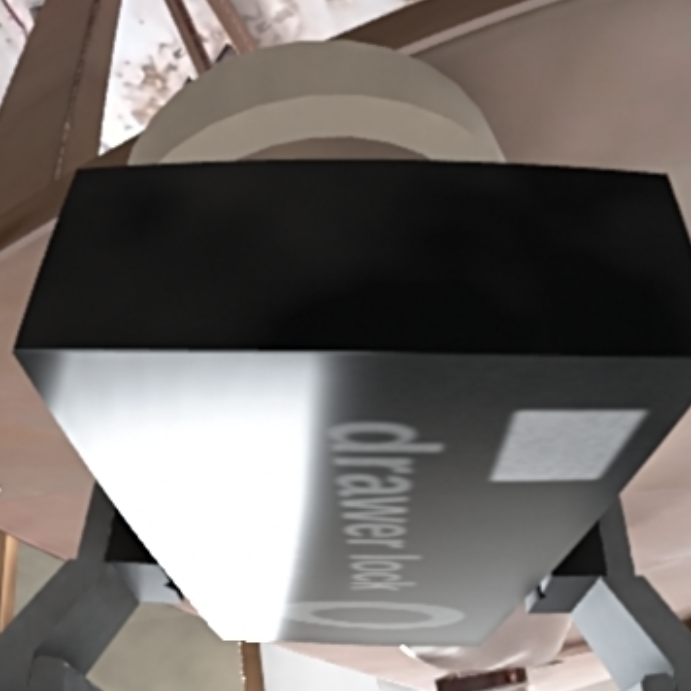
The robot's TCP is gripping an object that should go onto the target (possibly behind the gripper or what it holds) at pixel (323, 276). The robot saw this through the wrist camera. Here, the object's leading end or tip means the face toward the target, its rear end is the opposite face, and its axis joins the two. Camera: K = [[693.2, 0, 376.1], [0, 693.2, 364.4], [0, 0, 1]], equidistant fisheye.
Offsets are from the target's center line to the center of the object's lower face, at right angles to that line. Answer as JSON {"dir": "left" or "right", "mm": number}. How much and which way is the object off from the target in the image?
{"dir": "left", "mm": 1.4}
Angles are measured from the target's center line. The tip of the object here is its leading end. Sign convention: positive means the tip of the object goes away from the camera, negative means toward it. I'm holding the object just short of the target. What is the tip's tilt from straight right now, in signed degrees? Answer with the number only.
-5
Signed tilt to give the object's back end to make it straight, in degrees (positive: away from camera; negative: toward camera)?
-5°
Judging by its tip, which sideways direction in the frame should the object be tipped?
Left
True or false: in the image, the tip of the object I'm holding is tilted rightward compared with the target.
True
